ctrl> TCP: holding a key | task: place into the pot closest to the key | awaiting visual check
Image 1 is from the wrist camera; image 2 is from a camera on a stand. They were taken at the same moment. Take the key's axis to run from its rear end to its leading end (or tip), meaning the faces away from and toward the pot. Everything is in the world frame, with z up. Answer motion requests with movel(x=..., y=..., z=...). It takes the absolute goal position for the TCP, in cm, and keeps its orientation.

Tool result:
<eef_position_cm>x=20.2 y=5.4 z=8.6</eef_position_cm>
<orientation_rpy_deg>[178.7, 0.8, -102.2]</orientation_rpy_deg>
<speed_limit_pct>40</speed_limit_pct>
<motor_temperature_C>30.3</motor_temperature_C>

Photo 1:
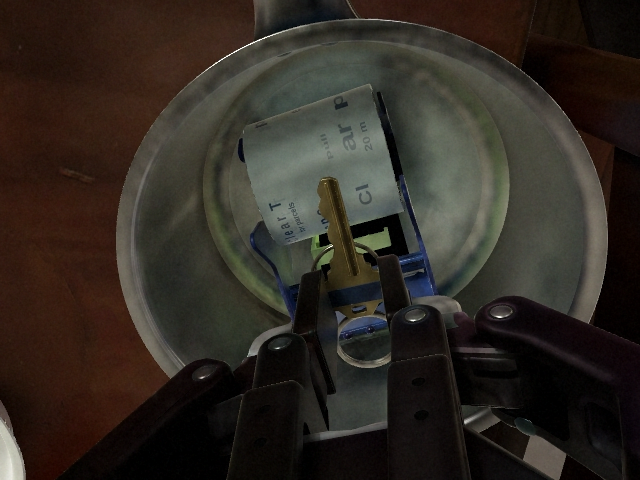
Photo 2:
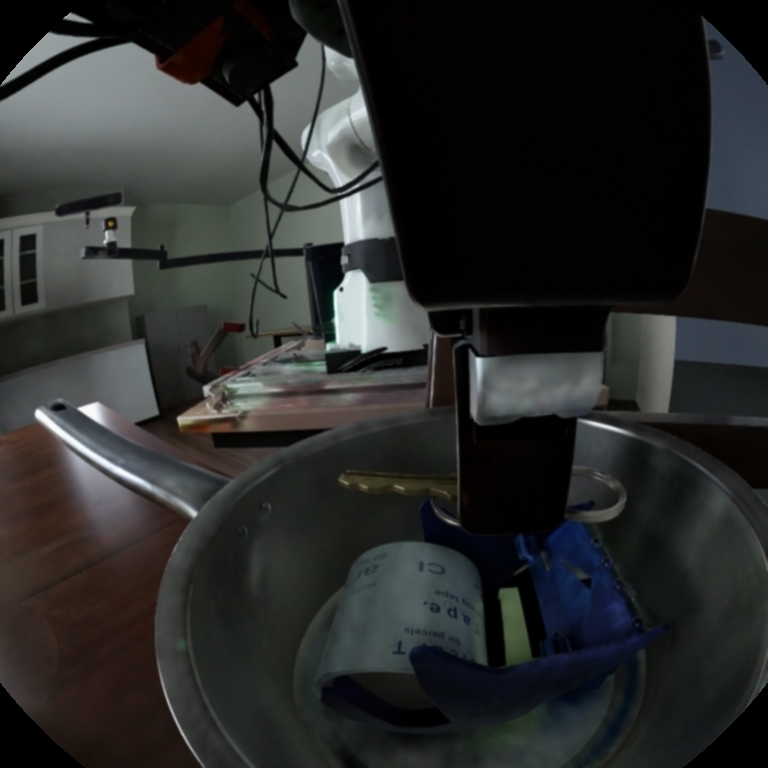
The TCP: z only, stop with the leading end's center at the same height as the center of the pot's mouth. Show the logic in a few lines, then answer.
Now at x=20.2 y=5.4 z=8.6
Move by x=0.0 y=0.0 z=-0.1
x: 20.2 + 0.0 = 20.2
y: 5.4 + 0.0 = 5.4
z: 8.6 - 0.1 = 8.5
Answer: movel(x=20.2, y=5.4, z=8.5)
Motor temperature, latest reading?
30.3 C
